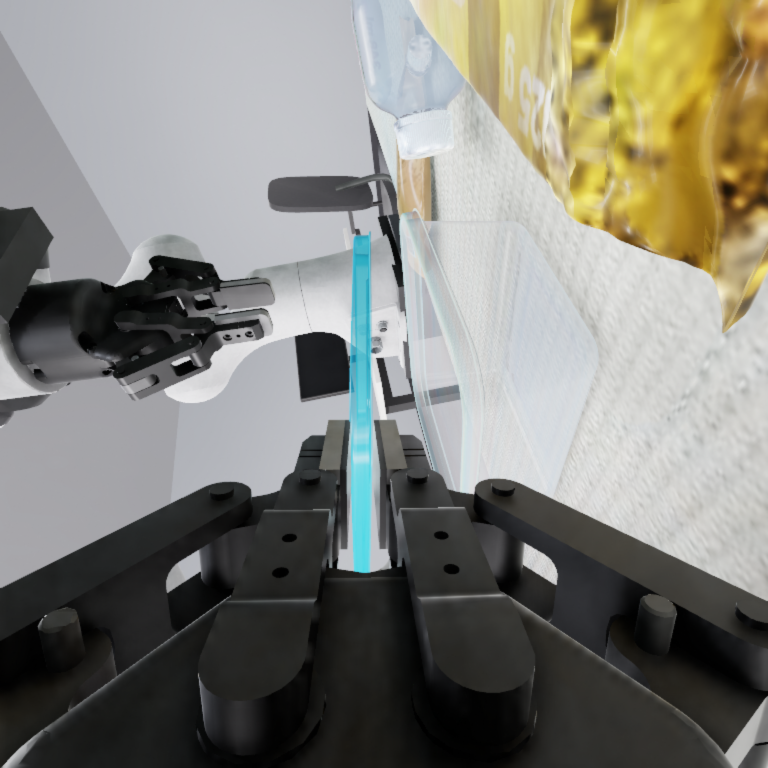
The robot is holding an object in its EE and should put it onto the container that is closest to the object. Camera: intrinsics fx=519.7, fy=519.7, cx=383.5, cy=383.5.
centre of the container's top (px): (429, 390)
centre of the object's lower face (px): (369, 421)
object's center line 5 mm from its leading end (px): (358, 421)
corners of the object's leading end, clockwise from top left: (370, 209), (373, 420), (369, 609), (368, 422)
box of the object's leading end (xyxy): [368, 209, 373, 609]
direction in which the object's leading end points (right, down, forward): [1.00, 0.00, 0.04]
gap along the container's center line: 30.6 mm
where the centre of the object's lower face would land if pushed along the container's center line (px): (436, 408)
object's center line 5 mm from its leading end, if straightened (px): (358, 423)
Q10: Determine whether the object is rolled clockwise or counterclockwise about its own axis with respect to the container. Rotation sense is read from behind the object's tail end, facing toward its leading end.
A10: counterclockwise
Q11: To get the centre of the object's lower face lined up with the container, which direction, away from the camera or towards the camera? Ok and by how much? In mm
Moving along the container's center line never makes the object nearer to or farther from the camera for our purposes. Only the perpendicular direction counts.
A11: Hard to tell from this view: probably between 5.0 mm away and 22.0 mm away. A closer look or another angle would help.
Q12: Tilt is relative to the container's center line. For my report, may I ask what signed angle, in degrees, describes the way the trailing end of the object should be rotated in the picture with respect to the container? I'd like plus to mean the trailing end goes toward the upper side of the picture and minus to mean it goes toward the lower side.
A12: -11.0°
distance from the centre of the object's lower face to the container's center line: 14.0 mm
